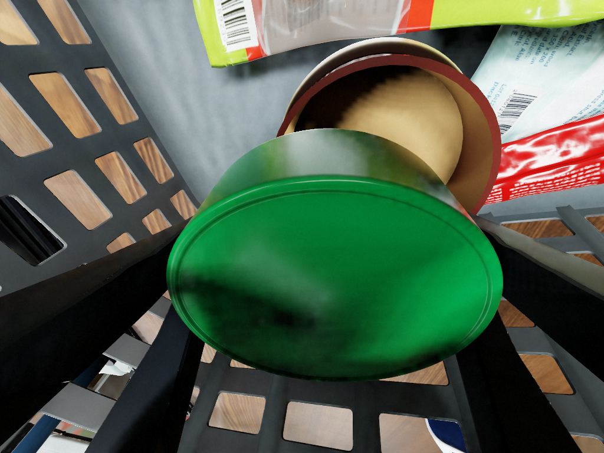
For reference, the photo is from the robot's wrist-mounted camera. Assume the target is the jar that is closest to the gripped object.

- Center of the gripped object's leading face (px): [323, 251]
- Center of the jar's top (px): [372, 185]
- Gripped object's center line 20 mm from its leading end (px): [323, 316]
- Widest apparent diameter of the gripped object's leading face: 247 px
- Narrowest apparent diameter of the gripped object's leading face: 189 px
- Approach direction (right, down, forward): [0.18, -0.59, 0.79]
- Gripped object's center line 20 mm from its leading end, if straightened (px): [313, 314]
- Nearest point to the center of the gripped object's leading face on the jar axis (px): [375, 210]
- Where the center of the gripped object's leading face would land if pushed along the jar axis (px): [328, 224]

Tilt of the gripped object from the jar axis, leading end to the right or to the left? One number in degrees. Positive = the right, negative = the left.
-6

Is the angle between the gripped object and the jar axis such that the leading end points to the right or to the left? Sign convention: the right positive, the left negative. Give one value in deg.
-6

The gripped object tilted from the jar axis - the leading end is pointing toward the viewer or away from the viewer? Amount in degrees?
Toward, 1°

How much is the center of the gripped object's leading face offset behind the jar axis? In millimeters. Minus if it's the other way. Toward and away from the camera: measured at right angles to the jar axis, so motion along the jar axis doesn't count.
14

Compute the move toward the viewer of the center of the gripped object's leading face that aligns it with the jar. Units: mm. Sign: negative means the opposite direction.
14
